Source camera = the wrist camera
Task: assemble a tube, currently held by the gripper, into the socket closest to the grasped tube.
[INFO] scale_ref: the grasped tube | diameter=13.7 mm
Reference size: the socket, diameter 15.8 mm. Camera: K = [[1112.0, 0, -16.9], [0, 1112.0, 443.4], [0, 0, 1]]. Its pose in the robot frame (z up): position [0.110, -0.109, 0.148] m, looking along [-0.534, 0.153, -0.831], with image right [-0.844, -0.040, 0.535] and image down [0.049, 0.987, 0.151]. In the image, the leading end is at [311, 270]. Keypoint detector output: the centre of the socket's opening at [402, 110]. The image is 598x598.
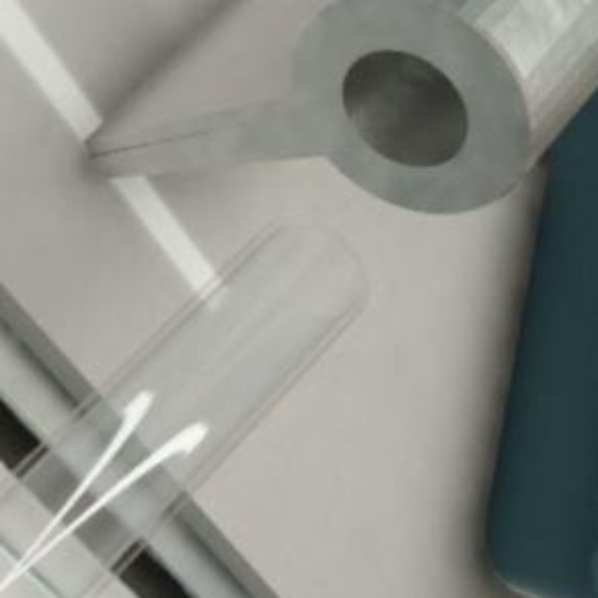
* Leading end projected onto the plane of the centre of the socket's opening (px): [441, 124]
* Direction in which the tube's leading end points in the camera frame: [0.67, -0.62, 0.41]
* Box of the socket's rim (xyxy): [342, 50, 468, 167]
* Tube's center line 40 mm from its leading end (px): [73, 513]
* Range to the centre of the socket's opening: 14.3 cm
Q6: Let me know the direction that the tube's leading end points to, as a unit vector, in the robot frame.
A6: [-0.81, -0.58, -0.08]
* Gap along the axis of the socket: 25.8 mm
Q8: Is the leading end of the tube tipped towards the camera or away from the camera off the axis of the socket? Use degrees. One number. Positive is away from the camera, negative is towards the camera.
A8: 7.0
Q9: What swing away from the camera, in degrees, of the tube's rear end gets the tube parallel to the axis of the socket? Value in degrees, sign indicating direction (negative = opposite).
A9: 7.0
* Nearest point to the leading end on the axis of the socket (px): [273, 253]
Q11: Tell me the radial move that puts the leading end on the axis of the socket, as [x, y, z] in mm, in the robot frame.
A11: [1.5, -1.7, -4.1]
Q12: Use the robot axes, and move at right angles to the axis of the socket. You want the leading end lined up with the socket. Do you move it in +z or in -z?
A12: -z
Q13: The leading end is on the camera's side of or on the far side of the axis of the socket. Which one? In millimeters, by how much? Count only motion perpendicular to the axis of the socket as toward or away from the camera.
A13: Camera's side, 2.1 mm
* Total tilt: 7.4°
